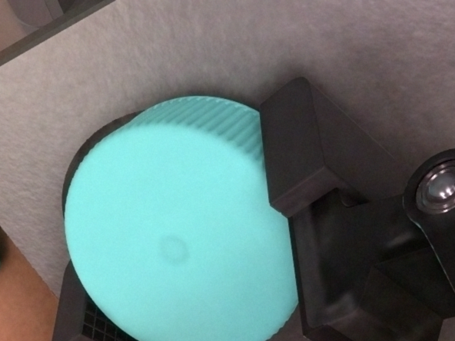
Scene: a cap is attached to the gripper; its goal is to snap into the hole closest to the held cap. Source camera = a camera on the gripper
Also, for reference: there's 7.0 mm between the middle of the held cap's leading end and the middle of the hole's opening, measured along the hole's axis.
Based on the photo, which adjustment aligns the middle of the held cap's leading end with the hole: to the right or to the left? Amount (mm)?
left, 3.6 mm
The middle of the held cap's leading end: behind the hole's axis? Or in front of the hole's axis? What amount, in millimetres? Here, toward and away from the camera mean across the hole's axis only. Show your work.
Leading end at [207, 215], hole at [181, 222]
Gap along the axis ≈ 7.0 mm
Pushed straight in, it lands at [213, 190]
Its miss has a component of 38.9 px toward the viewer
Scale that way ≈ 5.25 px/mm
Offset = 38.9 / 5.25 = 7.4 mm
Answer: in front, 7.4 mm
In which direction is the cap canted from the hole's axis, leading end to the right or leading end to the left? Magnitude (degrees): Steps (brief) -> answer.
Leading end at [207, 215]
10 mm back along its center line: [181, 242]
If it were straight, that would be at [197, 255]
The difference has a component of 19.4 px to the left
At about 7.5 px/mm, that's 19.4 / 7.5 = 2.6 mm
Its tail end leans asin(2.6 / 10) = 15° that way, so its leading end points to the right
Answer: right, 15 deg
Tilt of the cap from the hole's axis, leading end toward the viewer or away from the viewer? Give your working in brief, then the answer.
Leading end at [207, 215]
10 mm back along its center line: [181, 242]
If it were straight, that would be at [197, 255]
The difference has a component of 6.7 px toward the viewer
At about 5.96 px/mm, that's 6.7 / 5.96 = 1.1 mm
Its tail end leans asin(1.1 / 10) = 6° that way, so its leading end points away from the viewer
Answer: away
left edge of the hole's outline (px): [62, 190]
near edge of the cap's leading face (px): [242, 103]
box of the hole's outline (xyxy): [62, 107, 307, 315]
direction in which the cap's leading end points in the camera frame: [0.40, -0.37, 0.84]
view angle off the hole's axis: 35 deg
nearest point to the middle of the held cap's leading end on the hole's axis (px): [173, 247]
